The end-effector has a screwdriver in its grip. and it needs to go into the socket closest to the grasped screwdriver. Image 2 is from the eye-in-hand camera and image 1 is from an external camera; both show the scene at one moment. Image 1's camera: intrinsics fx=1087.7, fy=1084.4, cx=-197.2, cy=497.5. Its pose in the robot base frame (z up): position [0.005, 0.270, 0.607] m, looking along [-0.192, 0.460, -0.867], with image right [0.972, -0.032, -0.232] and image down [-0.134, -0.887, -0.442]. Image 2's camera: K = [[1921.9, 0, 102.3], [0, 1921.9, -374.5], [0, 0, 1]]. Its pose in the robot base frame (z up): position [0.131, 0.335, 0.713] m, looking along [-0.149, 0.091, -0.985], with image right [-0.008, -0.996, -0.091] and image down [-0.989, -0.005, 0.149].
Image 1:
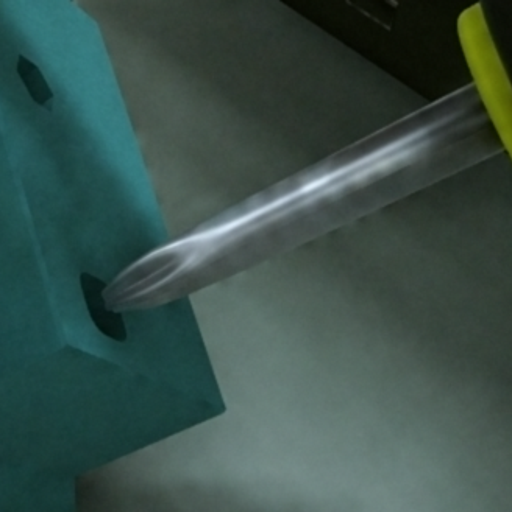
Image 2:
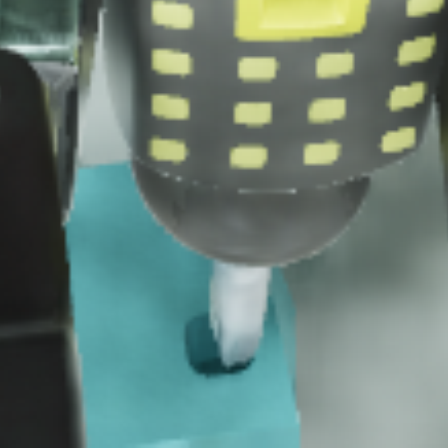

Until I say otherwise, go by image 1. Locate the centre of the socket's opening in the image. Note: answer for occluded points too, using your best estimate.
(103, 307)
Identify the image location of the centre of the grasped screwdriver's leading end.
(108, 302)
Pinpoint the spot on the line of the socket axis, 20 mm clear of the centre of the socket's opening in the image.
(284, 209)
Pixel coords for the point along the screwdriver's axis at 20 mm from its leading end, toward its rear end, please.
(297, 208)
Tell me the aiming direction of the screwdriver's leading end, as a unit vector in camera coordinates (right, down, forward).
[-0.68, 0.31, 0.67]
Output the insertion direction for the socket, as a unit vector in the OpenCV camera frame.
[-0.69, 0.35, 0.63]
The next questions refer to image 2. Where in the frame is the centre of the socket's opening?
(218, 343)
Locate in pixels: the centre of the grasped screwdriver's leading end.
(233, 356)
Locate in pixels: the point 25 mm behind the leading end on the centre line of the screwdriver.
(243, 241)
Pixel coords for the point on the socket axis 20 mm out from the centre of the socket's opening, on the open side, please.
(215, 250)
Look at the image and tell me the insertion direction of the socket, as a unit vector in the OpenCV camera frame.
[0.06, 0.75, 0.66]
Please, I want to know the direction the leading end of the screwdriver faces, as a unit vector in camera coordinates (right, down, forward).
[0.00, 0.73, 0.68]
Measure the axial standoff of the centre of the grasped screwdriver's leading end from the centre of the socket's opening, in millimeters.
1.9
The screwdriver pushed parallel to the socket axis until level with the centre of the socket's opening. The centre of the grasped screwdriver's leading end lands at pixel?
(233, 364)
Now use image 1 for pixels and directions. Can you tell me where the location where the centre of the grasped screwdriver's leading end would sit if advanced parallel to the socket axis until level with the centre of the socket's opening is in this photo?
(92, 310)
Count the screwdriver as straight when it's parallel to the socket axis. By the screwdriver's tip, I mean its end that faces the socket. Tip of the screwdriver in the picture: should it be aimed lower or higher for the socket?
lower
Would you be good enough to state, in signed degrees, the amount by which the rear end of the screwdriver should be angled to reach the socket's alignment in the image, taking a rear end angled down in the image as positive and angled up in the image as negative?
-2°
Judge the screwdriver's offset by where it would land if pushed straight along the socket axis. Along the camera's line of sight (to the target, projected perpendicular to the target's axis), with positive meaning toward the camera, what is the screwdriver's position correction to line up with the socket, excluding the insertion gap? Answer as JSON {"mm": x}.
{"mm": -3.0}
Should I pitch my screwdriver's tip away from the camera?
No.
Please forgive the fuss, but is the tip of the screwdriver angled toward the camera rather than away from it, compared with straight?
No
